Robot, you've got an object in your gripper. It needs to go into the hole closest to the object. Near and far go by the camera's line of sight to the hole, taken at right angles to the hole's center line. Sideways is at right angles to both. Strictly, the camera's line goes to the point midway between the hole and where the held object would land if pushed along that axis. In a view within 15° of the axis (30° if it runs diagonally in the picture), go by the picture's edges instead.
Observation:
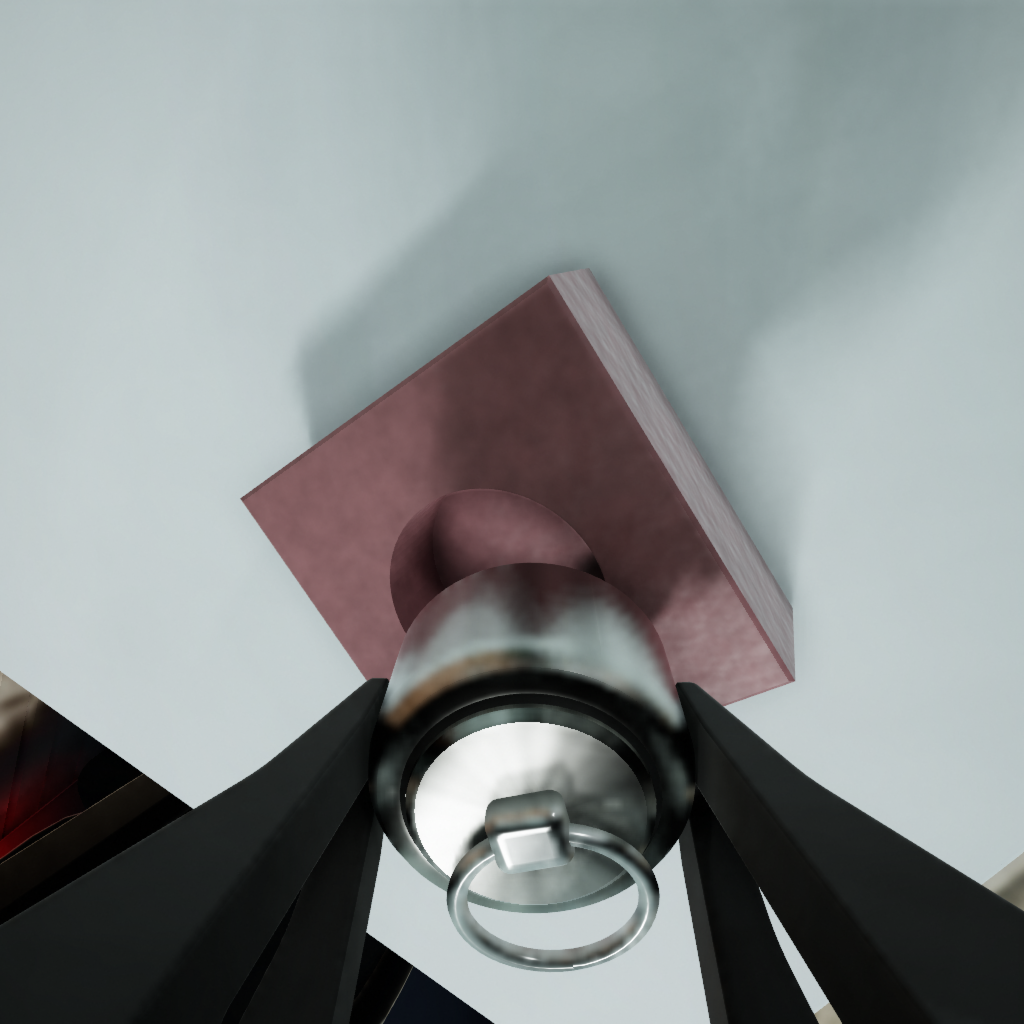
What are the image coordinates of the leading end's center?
[531, 683]

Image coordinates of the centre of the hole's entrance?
[494, 599]

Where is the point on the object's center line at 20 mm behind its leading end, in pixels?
[530, 766]

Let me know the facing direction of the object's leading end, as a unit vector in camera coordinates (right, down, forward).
[0.03, -0.36, 0.93]

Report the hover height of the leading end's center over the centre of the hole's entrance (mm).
20.8

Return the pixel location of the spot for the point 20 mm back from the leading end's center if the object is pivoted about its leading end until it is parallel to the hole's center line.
[489, 760]

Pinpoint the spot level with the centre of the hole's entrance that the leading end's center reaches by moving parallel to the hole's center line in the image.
[564, 623]

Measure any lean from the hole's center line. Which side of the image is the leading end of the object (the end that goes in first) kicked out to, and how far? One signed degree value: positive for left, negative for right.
15°

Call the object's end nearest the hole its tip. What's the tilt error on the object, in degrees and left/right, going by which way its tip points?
15° left

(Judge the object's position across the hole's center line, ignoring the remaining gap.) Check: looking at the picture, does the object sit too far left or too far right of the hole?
Too far right

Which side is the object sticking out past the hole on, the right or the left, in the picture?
right

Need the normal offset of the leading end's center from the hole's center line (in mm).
14.3
